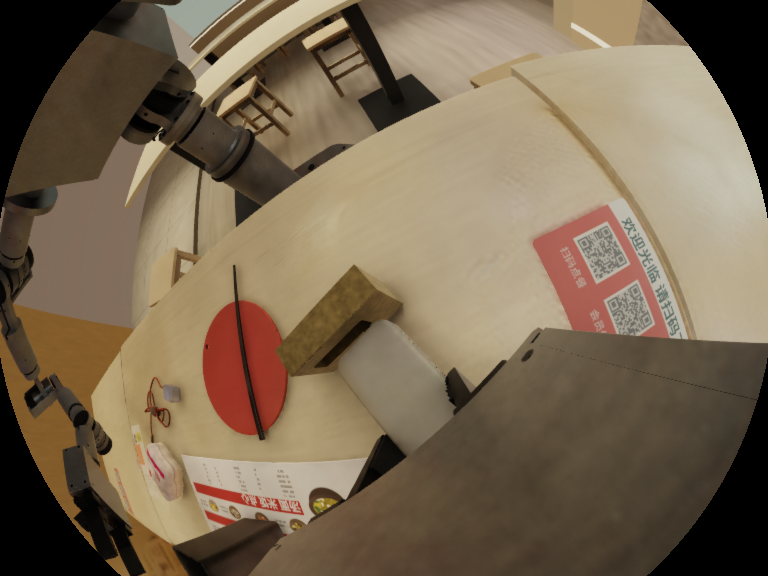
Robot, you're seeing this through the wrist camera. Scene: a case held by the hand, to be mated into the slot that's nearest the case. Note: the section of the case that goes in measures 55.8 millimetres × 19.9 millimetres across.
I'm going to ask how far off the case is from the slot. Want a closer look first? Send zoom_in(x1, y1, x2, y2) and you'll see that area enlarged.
zoom_in(240, 230, 480, 470)
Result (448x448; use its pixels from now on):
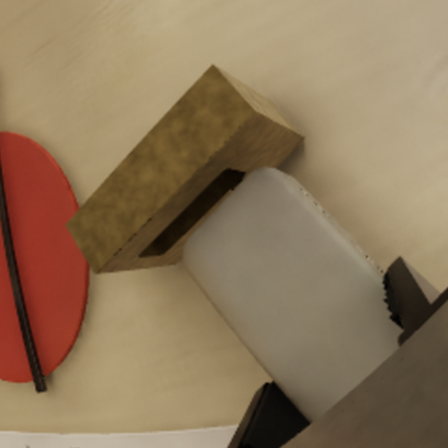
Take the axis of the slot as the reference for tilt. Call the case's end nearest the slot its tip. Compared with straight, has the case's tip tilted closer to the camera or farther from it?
Farther from the camera.
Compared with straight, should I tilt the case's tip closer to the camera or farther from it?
Closer to the camera.
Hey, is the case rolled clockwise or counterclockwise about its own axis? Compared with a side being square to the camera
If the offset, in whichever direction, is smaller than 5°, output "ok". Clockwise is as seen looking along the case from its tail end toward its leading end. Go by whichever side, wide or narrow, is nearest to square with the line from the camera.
Counterclockwise
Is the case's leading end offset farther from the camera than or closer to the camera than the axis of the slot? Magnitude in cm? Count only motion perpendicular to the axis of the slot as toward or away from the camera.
Hard to tell from this view: somewhere between 2.10 cm closer and 1.00 cm closer. A closer look or another angle would help.
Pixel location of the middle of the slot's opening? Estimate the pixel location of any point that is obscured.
(191, 215)
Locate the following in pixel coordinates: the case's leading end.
(227, 208)
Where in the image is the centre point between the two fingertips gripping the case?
(353, 355)
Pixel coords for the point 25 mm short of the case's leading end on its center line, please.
(265, 253)
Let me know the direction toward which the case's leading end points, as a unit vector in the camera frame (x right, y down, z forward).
[-0.62, -0.61, 0.50]
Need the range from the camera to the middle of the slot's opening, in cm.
22.3 cm
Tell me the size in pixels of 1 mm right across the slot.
2.3
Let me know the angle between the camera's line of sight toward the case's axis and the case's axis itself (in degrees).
65
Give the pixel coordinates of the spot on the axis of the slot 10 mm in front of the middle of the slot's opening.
(204, 232)
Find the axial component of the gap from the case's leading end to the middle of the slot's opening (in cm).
1.17
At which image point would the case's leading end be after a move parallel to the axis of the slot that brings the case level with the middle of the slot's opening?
(210, 187)
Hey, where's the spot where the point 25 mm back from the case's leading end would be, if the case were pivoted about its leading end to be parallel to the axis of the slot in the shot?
(265, 255)
